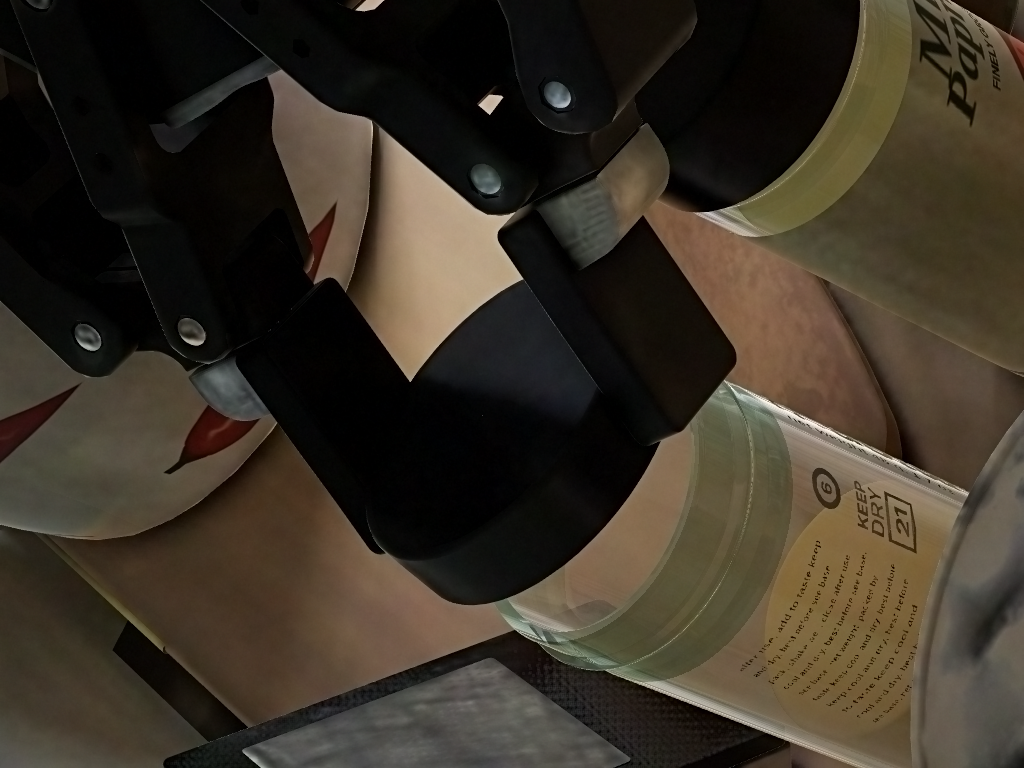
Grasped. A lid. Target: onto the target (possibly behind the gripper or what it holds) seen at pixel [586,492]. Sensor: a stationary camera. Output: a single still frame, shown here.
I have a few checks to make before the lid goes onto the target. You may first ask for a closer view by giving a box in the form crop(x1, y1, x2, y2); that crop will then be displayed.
crop(220, 138, 850, 768)
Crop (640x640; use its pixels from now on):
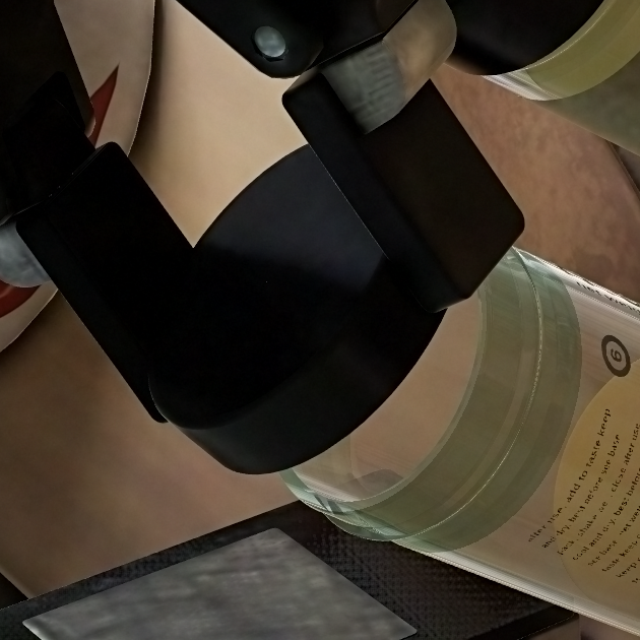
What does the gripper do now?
Swing the lid's tail end 14 degrees toward the bottom of the picture and 9 degrees to the near side, pivoting on its leading end. Shift the lid 2.7 mm toward the bottom of the picture and 2.0 mm to the near side. Then guide it straight on.
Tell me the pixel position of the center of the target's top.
(371, 359)
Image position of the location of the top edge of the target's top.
(434, 210)
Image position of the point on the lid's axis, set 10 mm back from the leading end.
(284, 284)
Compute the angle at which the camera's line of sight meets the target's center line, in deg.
50
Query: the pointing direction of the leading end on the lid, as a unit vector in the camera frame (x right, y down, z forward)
[0.68, 0.55, 0.48]
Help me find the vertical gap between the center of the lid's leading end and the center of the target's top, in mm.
7.8
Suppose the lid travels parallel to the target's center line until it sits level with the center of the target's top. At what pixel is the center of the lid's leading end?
(370, 339)
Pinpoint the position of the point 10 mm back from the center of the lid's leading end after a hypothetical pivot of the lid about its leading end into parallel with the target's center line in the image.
(281, 301)
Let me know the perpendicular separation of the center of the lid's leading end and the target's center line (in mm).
3.3
